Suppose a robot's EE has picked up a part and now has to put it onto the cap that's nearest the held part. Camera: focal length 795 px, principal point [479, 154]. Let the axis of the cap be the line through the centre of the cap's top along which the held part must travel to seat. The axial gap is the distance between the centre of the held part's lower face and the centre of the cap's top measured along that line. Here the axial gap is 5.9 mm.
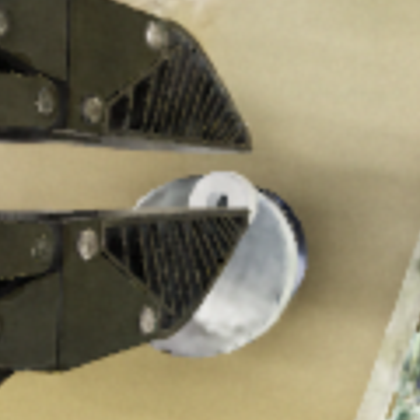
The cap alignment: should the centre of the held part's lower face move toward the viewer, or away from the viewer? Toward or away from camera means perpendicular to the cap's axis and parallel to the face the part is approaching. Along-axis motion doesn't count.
Away

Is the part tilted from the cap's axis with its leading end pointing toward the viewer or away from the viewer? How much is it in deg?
Unclear from this view: somewhere between 21° toward and 14° away. A closer look or another angle would help.

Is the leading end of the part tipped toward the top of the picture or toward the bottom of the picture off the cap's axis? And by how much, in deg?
Can't tell exactly from this view: somewhere between 8° up and 27° down. I'd look again from closer, or from another side.

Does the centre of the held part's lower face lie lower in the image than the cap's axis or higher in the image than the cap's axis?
Higher

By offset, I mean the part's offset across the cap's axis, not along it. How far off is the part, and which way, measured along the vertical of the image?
15.7 mm toward the top

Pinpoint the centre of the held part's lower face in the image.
[227, 205]

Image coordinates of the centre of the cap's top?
[197, 264]

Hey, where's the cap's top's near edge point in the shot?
[287, 276]

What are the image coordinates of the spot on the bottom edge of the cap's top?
[181, 358]

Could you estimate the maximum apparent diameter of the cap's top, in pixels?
187

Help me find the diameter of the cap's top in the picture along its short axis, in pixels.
176

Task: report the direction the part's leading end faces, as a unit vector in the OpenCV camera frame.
[0.19, 0.17, 0.97]

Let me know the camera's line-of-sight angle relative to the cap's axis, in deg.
21

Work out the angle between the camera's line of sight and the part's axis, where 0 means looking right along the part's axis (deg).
29

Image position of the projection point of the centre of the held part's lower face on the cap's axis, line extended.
[188, 264]

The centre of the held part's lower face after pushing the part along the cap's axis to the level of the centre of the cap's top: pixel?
[235, 206]

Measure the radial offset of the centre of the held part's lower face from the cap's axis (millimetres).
17.3

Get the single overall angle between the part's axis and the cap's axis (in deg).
10
